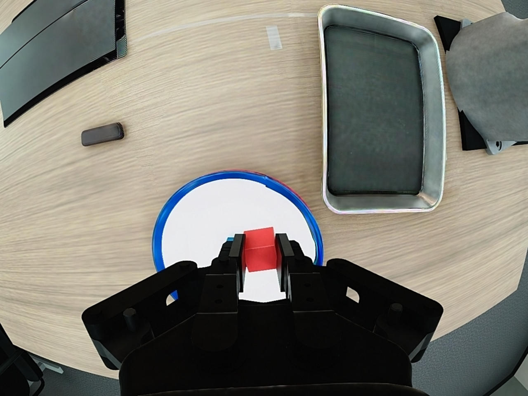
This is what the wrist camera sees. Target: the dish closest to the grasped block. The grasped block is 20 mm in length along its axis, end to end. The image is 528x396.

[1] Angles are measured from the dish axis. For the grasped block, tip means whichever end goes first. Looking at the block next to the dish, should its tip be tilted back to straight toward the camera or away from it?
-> Its tip should be tilted back away from the camera.
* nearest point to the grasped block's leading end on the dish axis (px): (232, 271)
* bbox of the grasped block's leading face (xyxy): [243, 226, 277, 253]
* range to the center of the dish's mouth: 19.4 cm
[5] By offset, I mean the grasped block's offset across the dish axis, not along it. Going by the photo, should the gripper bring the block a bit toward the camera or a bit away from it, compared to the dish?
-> A bit away from the camera, 27.7 mm.
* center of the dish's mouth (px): (235, 261)
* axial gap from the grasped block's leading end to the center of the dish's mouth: 17.7 mm
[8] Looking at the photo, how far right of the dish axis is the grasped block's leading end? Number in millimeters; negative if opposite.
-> 16.9
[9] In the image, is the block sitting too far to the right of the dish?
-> Yes
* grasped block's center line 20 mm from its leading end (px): (261, 259)
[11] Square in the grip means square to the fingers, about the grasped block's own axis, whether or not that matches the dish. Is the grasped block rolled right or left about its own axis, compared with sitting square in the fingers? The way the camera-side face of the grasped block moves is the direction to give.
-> left
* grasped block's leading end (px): (260, 240)
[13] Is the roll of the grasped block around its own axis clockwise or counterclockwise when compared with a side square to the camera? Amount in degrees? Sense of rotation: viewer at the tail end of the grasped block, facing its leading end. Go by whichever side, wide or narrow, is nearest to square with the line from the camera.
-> counterclockwise, 10 degrees
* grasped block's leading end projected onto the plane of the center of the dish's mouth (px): (260, 232)
